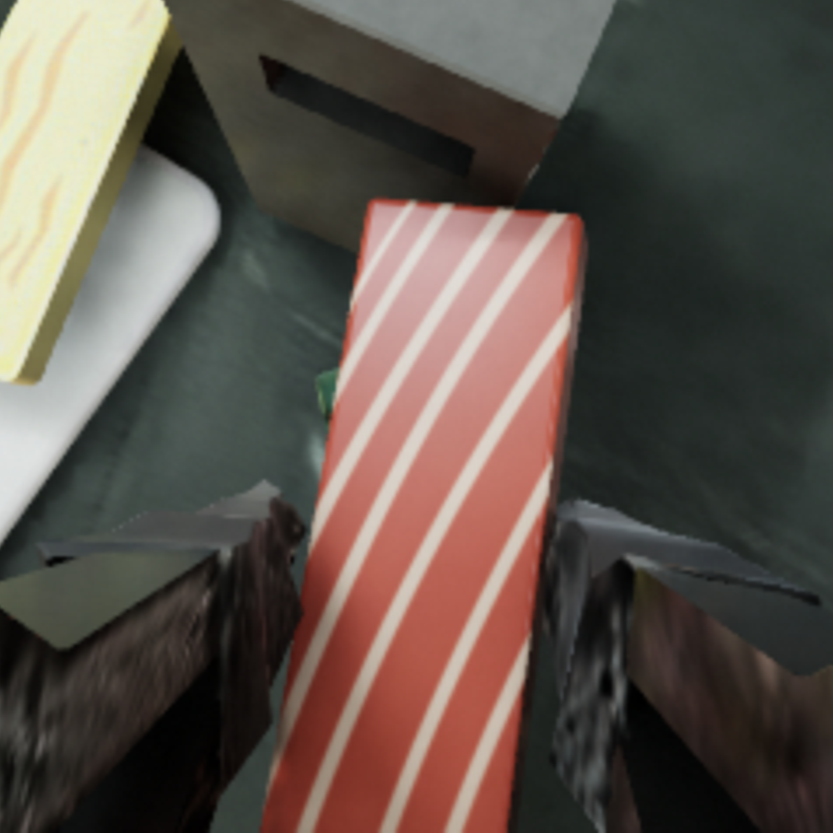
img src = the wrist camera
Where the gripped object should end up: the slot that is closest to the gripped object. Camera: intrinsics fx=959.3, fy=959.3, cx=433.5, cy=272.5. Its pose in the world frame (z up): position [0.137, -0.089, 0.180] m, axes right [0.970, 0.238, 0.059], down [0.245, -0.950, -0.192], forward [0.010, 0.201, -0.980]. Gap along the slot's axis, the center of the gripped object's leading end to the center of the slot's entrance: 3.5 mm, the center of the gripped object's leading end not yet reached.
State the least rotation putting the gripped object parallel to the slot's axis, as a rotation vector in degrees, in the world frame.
[1, 0, -15]
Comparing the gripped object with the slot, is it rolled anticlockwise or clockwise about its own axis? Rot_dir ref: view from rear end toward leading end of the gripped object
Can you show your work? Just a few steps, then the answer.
Across its leading end, its midline runs from [380, 209] to [586, 226]
Matched to the slot, that would run from [376, 200] to [584, 235]
So it's rolled about 16° anticlockwise
=> Anticlockwise
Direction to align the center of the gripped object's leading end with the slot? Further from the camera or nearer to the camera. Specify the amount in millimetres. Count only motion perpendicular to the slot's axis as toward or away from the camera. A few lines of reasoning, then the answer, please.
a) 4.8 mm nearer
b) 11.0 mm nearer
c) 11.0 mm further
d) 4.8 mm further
Leading end at [480, 217], slot at [367, 119]
Gap along the axis ≈ 3.5 mm
Pushed straight in, it lands at [492, 191]
Its miss has a component of 12.7 px further from the camera
Scale that way ≈ 2.65 px/mm
Offset = 12.7 / 2.65 = 4.8 mm
=> a
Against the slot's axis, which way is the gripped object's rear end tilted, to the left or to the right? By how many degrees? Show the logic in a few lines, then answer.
Leading end at [480, 217]
50 mm back along its center line: [413, 665]
If it were straight, that would be at [298, 628]
The difference has a component of 118.1 px to the right
At about 9.31 px/mm, that's 118.1 / 9.31 = 12.7 mm
Its rear end leans asin(12.7 / 50) = 15° that way, so its leading end points to the left
=> 15° right
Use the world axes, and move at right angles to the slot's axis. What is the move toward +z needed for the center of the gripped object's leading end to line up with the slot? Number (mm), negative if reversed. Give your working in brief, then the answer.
Move to the right ≈ -16.6 mm, along [0.98, -0.17, -0.08]
Move further from the camera ≈ -4.8 mm, along [-0.08, 0.01, -1.00]
z: -16.6 × -0.08 + -4.8 × -1.0 = 6.1 mm
=> 6.1
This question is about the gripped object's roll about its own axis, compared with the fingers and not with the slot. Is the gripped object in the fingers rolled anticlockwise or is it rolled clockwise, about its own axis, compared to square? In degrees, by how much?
14° anticlockwise
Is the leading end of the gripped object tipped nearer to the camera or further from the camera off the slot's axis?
Further
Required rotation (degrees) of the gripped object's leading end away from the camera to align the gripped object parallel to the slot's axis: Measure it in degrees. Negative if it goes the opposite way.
-3
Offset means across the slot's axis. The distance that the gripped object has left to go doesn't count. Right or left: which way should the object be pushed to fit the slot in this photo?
It should be pushed to the left.
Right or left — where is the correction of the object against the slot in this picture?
Left
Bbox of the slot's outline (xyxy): [257, 52, 476, 179]
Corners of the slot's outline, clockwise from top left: [257, 52], [476, 148], [466, 179], [269, 92]
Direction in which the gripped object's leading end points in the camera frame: [0.15, -0.96, 0.22]
